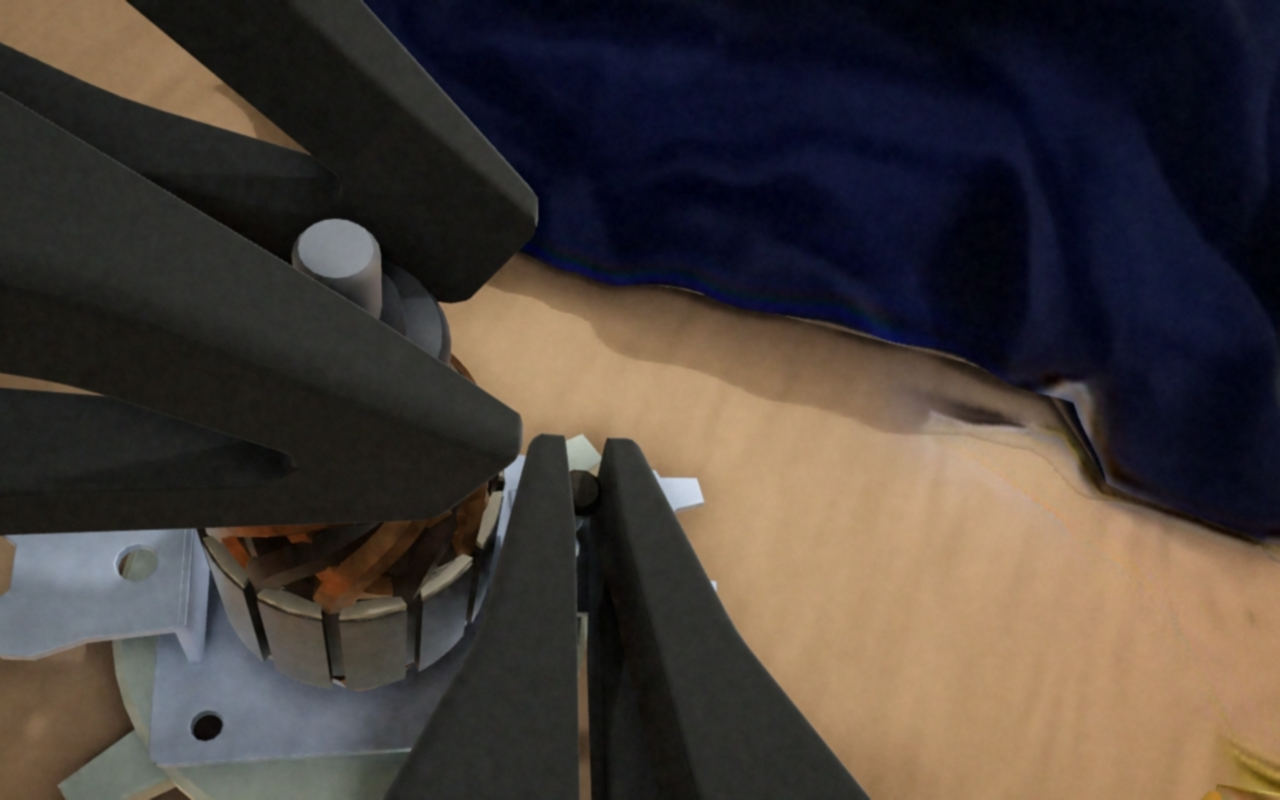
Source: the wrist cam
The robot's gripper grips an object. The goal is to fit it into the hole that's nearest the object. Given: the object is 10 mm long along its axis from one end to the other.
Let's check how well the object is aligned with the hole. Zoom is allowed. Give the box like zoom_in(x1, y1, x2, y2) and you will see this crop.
zoom_in(500, 450, 630, 580)
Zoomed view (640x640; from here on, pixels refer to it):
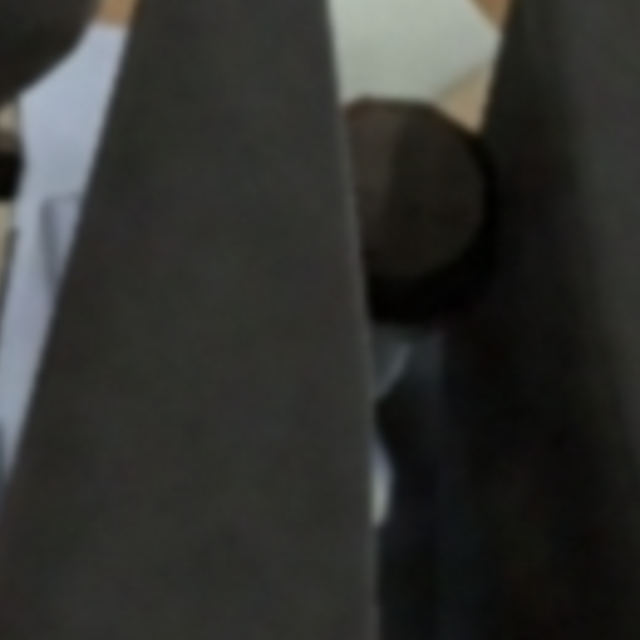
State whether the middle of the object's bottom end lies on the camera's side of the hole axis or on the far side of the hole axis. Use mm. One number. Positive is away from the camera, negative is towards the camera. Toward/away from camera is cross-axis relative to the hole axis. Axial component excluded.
2.8
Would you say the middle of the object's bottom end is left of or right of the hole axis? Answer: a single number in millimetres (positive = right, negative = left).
0.1
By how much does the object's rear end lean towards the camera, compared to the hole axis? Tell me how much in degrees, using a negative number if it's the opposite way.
2
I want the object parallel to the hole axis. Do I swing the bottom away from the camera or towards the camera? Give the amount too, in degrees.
2° towards
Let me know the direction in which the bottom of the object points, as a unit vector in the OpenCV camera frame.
[-0.17, 0.46, 0.87]
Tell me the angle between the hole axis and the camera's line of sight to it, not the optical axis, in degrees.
24
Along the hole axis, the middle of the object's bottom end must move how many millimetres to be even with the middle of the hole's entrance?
0.5 mm
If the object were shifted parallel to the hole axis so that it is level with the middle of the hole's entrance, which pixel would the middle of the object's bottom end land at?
(337, 370)
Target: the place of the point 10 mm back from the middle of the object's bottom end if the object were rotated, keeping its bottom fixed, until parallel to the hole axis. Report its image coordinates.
(396, 174)
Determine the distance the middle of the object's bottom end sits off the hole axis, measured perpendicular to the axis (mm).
2.8
